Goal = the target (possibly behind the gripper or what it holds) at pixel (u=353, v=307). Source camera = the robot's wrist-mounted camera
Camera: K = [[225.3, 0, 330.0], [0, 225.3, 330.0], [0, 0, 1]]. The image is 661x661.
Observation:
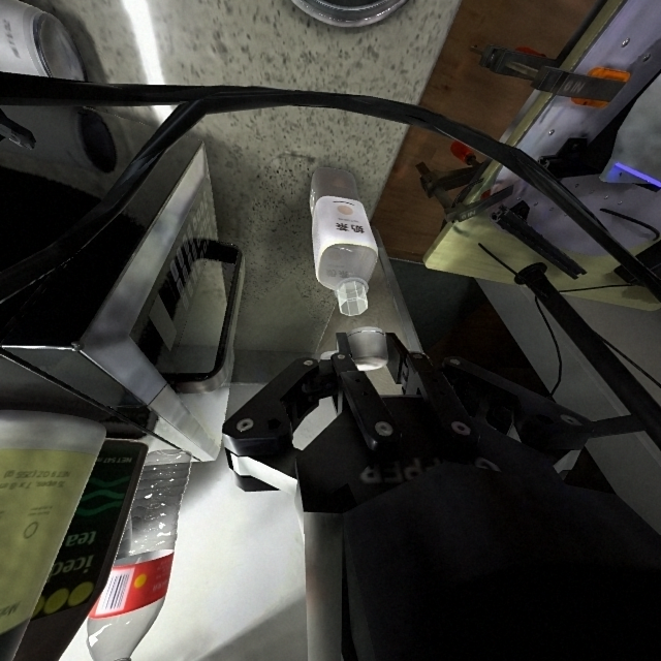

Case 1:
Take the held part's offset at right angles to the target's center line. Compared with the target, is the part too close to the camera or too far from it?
Too close
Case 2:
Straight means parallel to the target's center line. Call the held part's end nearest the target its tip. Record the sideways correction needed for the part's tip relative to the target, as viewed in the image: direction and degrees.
Left, 6°
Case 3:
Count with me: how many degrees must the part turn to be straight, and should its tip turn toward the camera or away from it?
7 degrees, away from the camera.
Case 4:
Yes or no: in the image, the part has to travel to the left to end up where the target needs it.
Yes
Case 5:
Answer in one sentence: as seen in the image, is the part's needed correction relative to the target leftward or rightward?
Its needed correction is leftward.
